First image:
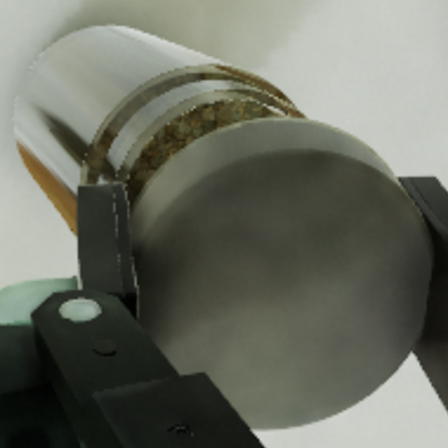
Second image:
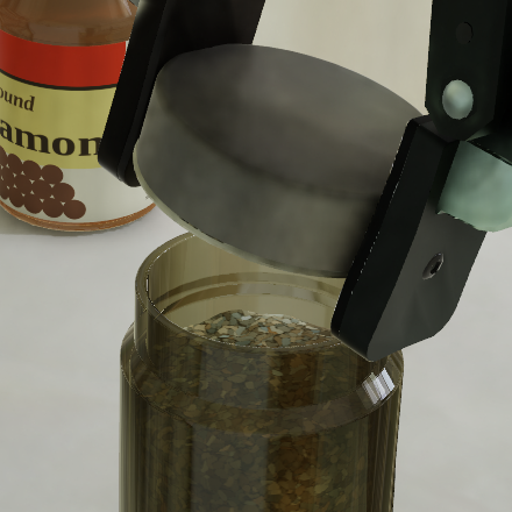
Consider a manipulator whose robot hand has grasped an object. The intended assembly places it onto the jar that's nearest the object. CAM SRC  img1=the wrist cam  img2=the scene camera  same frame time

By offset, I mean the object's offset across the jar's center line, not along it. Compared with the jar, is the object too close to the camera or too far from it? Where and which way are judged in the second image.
Too far
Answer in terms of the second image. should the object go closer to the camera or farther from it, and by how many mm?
closer to the camera, 4 mm
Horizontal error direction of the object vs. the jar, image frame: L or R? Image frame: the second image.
R
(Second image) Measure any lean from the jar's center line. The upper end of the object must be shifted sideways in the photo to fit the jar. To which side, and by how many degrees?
Left, 13°
